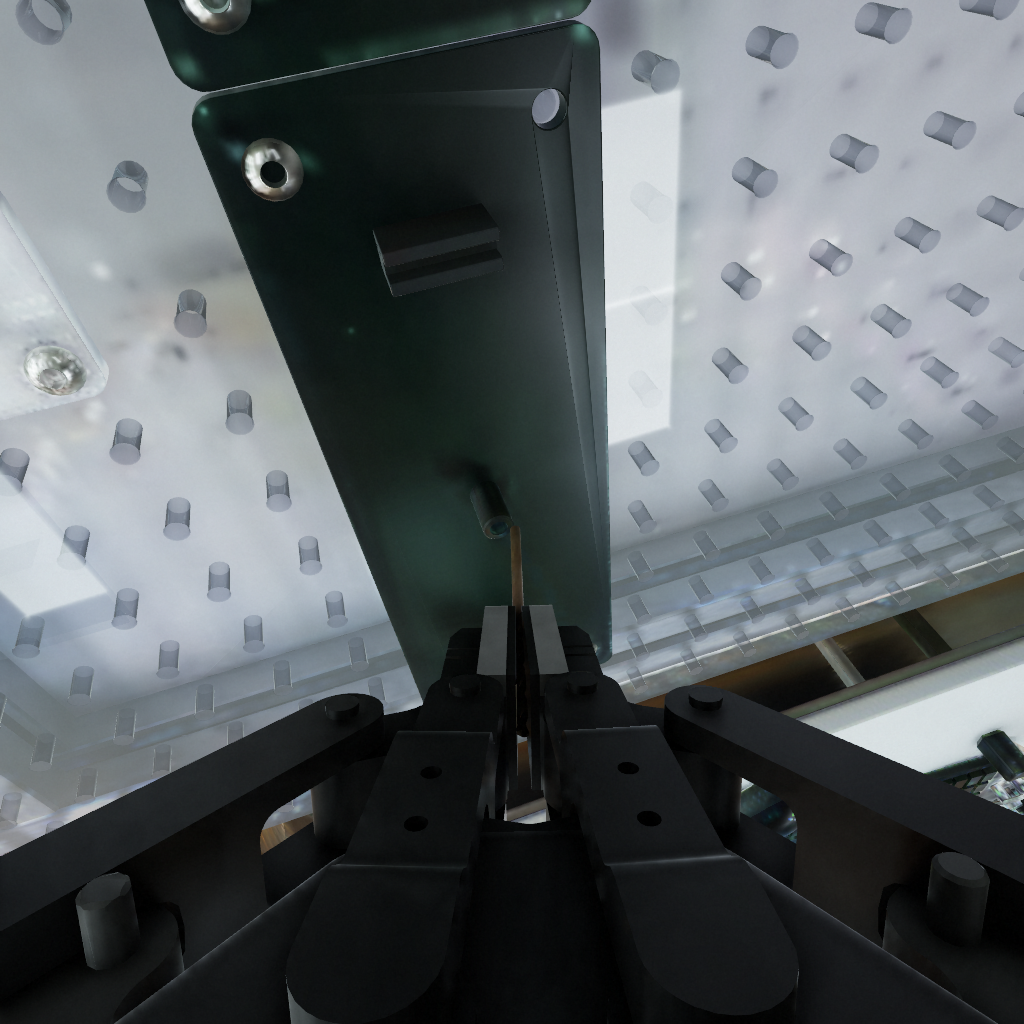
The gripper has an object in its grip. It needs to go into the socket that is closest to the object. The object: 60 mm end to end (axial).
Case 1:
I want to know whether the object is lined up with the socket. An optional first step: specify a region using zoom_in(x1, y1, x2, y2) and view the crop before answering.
zoom_in(460, 490, 600, 630)
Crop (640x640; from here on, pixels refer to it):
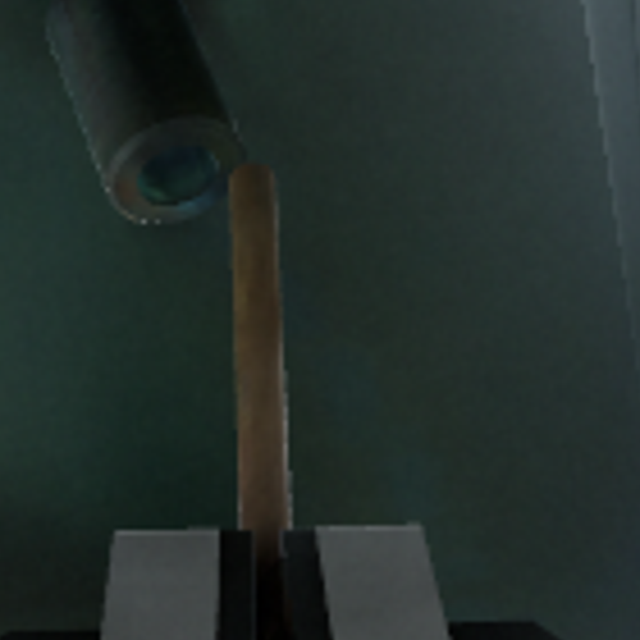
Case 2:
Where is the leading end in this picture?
(252, 176)
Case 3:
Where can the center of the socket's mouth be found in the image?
(177, 175)
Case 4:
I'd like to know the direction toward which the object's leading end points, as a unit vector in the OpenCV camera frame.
[-0.02, -0.62, 0.78]
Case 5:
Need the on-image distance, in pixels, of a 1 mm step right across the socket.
18.3
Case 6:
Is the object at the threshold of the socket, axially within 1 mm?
Yes
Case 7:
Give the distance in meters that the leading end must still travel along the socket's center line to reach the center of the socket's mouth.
0.0007 m
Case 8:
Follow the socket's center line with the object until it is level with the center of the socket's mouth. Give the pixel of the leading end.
(248, 168)
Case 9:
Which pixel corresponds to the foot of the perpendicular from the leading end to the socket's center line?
(181, 184)
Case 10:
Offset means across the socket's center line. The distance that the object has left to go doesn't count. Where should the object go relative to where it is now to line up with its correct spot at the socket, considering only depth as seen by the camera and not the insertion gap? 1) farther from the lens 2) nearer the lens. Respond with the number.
2
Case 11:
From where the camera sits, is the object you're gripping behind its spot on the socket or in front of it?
Behind
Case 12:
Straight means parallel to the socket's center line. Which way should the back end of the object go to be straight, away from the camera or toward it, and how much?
Away from the camera, 9 degrees.
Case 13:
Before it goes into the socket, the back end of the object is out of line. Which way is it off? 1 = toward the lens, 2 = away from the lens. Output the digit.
1
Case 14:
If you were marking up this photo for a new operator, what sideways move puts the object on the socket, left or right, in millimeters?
Left, 3.8 mm
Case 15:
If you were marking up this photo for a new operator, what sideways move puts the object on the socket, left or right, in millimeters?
Left, 3.8 mm
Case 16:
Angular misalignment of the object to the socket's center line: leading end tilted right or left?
Right
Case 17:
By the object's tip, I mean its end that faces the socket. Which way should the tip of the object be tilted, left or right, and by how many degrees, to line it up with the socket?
Left, 13 degrees
